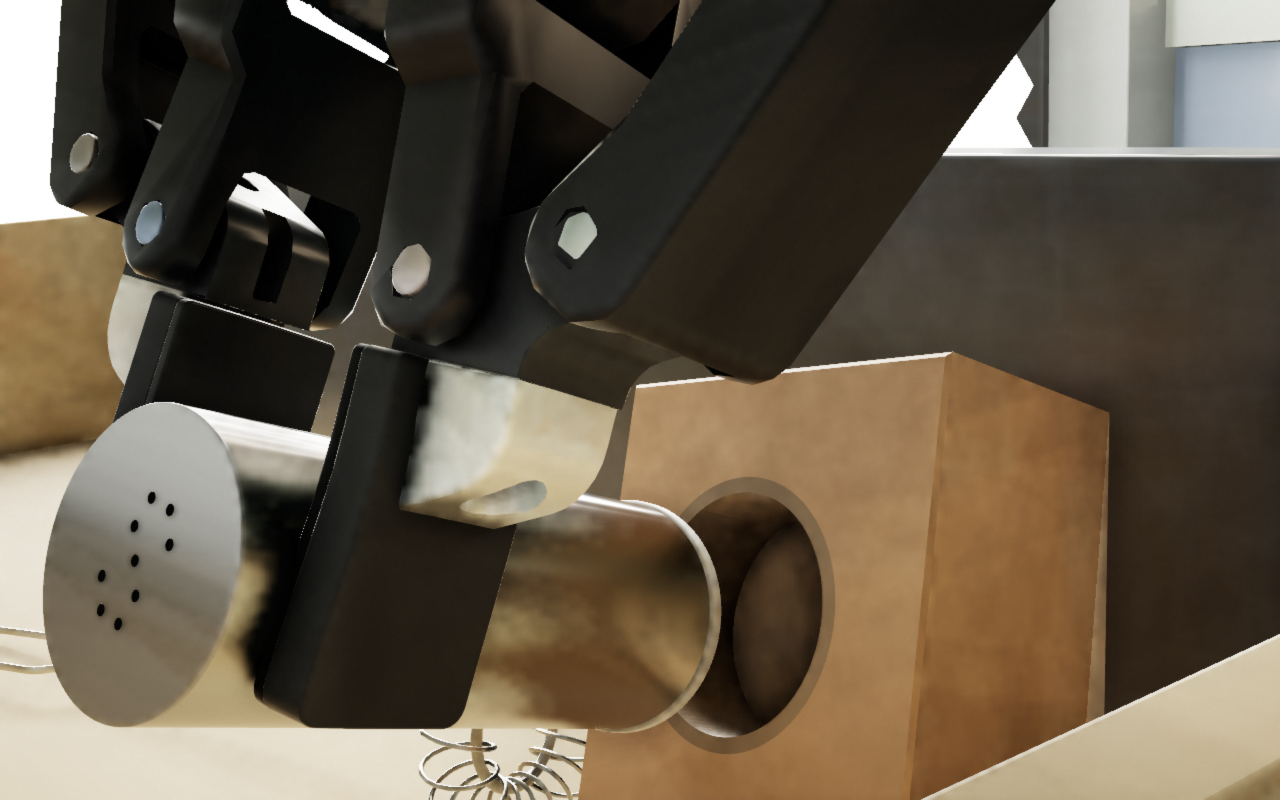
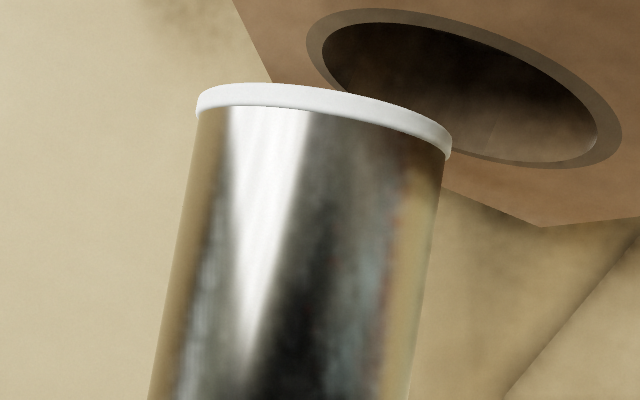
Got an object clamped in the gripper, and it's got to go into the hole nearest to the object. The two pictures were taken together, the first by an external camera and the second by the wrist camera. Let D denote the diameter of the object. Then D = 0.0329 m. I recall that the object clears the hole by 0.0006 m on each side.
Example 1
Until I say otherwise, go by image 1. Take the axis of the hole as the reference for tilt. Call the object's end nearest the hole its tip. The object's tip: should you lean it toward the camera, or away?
toward
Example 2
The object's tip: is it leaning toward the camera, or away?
away
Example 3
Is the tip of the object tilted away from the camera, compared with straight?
Yes
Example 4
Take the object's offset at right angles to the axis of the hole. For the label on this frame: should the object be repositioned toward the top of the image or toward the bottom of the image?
Top
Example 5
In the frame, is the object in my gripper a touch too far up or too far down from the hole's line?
down
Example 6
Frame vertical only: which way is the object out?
Toward the bottom
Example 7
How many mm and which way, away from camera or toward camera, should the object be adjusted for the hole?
13 mm toward the camera.
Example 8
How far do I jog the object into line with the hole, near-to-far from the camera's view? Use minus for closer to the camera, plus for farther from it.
-13 mm
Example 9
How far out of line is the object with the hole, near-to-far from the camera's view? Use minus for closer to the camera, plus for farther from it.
+13 mm
